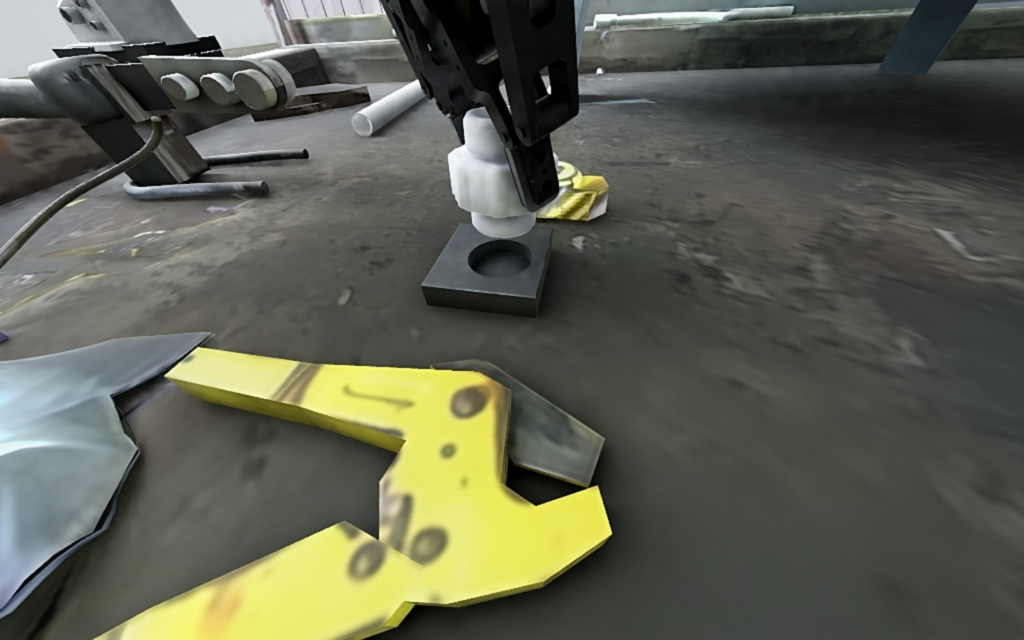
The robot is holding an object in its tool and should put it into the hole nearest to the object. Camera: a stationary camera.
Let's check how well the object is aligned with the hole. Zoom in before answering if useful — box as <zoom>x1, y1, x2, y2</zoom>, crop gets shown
<zoom>380, 120, 580, 320</zoom>
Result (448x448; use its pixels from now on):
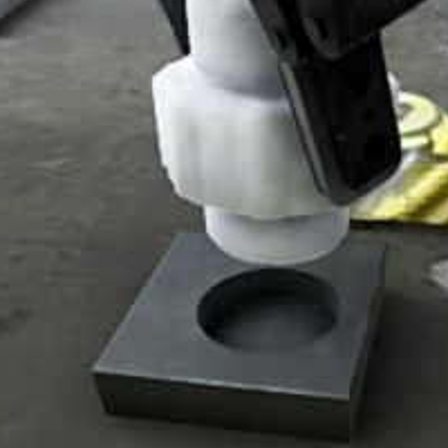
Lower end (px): (277, 233)
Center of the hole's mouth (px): (268, 307)
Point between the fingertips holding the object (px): (292, 134)
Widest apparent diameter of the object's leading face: 134 px
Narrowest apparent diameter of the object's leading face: 62 px
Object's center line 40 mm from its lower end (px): (275, 93)
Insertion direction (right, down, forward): [0.04, 0.70, 0.72]
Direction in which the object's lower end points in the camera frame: [0.00, 0.73, 0.68]
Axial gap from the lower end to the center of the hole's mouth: 17.0 mm
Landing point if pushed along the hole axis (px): (280, 281)

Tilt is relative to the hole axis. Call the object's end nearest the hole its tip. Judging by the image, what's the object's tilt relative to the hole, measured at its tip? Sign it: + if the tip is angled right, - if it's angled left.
-3°

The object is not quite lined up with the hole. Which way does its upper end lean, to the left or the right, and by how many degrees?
To the right, 3°

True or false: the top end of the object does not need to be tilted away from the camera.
True

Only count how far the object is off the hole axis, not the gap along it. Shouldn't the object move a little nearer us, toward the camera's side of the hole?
Yes

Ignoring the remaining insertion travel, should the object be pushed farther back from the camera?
No.
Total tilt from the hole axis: 4°
